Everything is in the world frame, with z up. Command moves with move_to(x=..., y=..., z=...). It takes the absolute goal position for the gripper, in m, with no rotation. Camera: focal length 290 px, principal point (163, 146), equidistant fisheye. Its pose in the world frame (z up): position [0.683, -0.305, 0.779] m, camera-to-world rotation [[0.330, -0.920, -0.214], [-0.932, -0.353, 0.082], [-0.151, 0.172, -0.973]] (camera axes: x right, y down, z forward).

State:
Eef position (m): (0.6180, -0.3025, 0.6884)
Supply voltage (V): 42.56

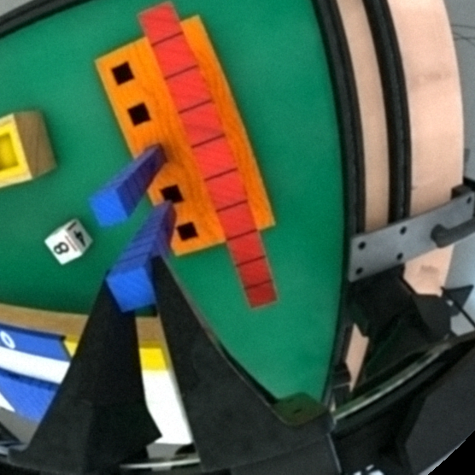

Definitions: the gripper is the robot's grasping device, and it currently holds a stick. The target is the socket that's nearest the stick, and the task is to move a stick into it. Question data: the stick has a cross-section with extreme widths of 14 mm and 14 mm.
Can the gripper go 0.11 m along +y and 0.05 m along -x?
move_to(x=0.5680, y=-0.1925, z=0.6884)
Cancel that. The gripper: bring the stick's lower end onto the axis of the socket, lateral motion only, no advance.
move_to(x=0.6258, y=-0.3026, z=0.6884)
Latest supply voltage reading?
42.56 V
